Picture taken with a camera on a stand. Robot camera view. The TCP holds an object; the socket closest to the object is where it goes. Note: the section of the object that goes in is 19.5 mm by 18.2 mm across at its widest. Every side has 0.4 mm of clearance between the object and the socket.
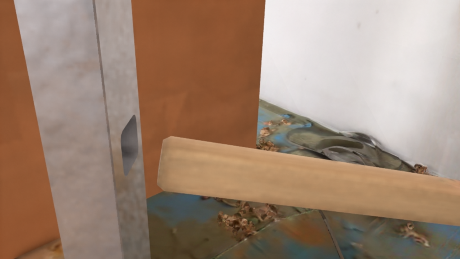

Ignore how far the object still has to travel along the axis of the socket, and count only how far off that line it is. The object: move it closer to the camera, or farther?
Closer

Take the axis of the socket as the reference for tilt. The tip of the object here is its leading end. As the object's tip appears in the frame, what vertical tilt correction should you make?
Tip tilted down

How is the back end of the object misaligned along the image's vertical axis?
Tilted down

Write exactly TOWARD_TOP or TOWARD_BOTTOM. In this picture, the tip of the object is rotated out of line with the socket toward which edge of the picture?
TOWARD_TOP

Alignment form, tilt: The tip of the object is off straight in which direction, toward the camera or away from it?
The tip is off straight by 13.7° toward the camera.

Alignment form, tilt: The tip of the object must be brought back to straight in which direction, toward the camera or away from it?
The tip must be brought back 13.7° away from the camera.

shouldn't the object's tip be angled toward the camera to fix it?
no

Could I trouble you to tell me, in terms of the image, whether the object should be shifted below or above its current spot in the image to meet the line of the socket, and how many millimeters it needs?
Above, 5.9 mm

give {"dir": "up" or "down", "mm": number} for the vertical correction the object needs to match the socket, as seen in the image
{"dir": "up", "mm": 5.9}
